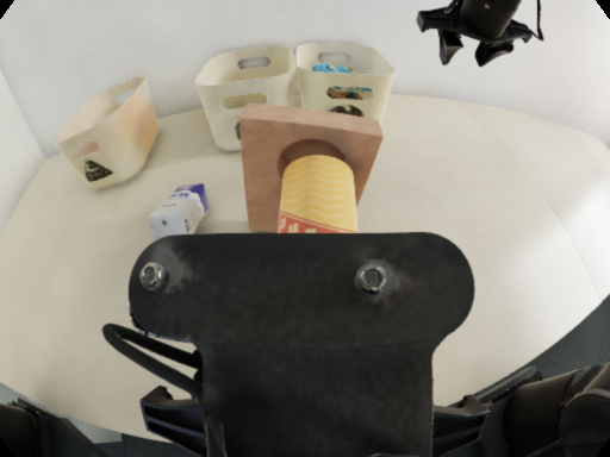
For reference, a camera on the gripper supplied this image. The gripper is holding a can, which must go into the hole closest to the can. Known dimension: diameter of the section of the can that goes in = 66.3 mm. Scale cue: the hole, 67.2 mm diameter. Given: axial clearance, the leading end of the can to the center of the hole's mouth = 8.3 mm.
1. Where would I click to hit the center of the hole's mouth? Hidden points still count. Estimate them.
x=312, y=168

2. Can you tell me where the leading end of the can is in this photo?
x=318, y=179

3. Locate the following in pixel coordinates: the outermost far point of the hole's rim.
x=311, y=192

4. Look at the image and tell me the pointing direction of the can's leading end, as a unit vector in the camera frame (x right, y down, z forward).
[0.04, -0.89, 0.46]

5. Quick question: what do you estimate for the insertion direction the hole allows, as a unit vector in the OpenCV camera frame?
[0.07, -0.80, 0.59]

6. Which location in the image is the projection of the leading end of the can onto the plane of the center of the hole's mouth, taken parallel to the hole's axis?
x=318, y=173

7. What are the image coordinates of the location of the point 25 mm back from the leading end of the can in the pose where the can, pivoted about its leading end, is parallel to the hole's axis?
x=317, y=198

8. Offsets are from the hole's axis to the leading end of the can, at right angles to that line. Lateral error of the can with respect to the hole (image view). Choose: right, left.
Right

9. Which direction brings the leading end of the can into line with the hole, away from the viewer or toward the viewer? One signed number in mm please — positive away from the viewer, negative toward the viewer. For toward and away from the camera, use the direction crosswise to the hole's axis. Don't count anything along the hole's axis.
-6.4

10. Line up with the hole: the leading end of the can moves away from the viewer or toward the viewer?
toward

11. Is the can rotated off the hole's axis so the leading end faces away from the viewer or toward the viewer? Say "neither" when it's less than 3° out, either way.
toward

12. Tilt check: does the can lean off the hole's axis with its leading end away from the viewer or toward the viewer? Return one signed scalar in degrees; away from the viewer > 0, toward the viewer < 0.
-9
